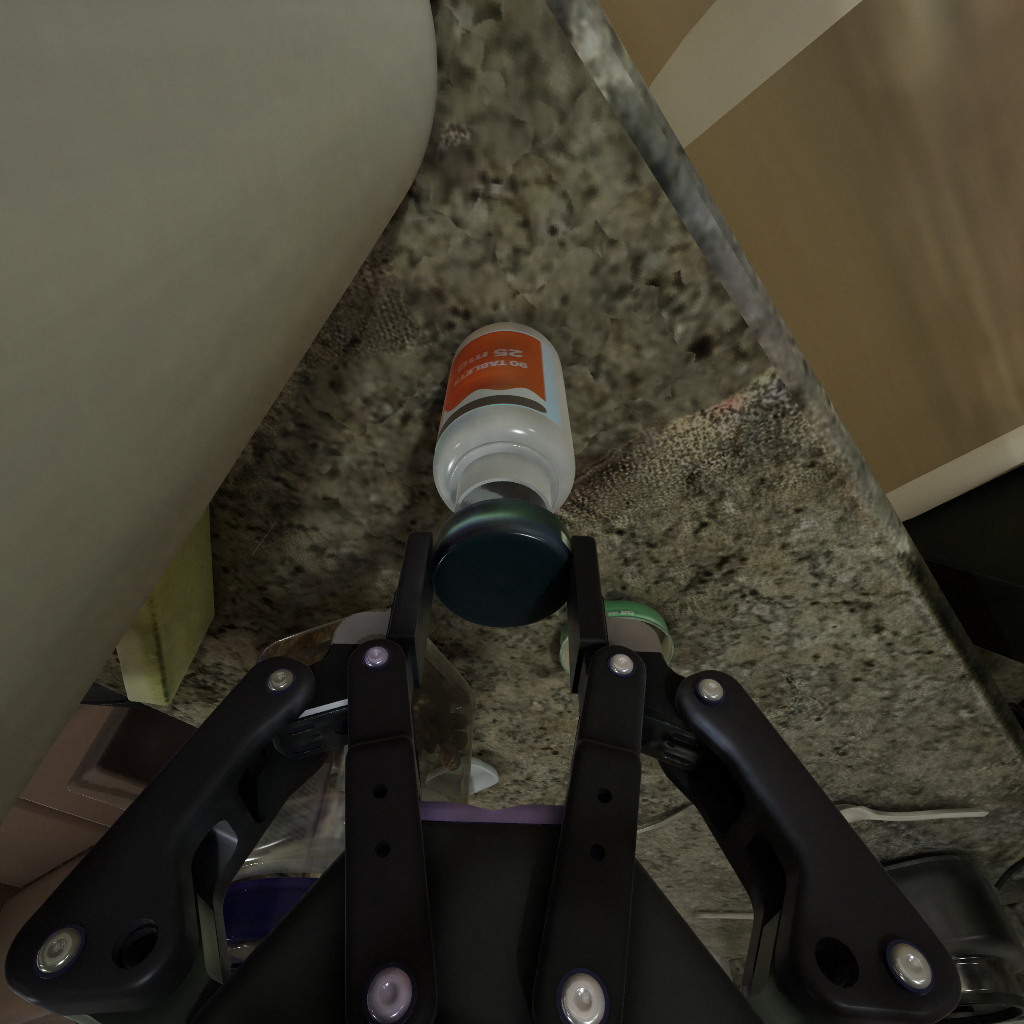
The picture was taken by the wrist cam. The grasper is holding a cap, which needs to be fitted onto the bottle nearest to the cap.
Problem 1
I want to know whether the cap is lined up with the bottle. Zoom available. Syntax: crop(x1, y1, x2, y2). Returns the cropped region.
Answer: crop(400, 400, 610, 610)
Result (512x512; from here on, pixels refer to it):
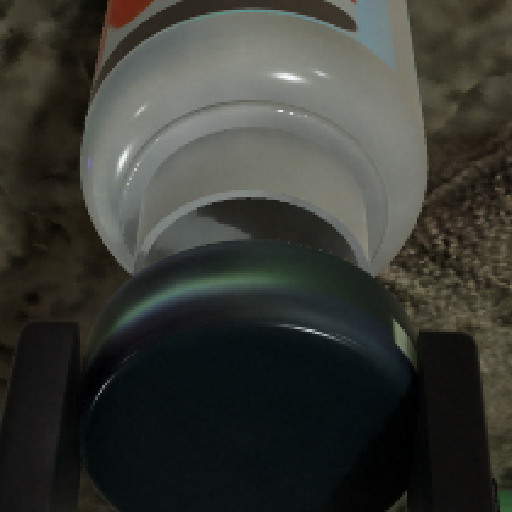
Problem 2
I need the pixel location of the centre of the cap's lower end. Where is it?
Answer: (252, 367)
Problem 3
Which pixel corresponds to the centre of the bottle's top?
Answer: (251, 286)
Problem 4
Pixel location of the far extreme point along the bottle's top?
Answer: (249, 373)
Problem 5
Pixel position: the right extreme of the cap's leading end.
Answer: (419, 368)
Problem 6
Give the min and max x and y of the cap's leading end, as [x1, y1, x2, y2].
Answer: [85, 237, 420, 478]
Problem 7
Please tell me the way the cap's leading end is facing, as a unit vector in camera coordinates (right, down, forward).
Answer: [-0.01, -0.64, 0.76]
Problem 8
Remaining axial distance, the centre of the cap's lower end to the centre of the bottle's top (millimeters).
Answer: 19.4 mm
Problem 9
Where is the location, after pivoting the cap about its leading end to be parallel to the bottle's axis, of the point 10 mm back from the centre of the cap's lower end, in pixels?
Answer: (251, 427)
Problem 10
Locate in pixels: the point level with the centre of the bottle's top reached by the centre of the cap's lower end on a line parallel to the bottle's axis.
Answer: (254, 265)
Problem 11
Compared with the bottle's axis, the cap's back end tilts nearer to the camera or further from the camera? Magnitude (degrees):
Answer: further, 1°
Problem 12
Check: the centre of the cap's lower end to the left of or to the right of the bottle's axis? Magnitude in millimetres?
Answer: right, 0.4 mm
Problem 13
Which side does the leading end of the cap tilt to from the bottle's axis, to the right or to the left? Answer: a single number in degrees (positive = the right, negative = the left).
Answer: -1
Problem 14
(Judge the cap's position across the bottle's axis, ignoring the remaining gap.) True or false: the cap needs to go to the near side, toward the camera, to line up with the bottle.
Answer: False
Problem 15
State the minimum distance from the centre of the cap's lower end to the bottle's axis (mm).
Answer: 3.7 mm
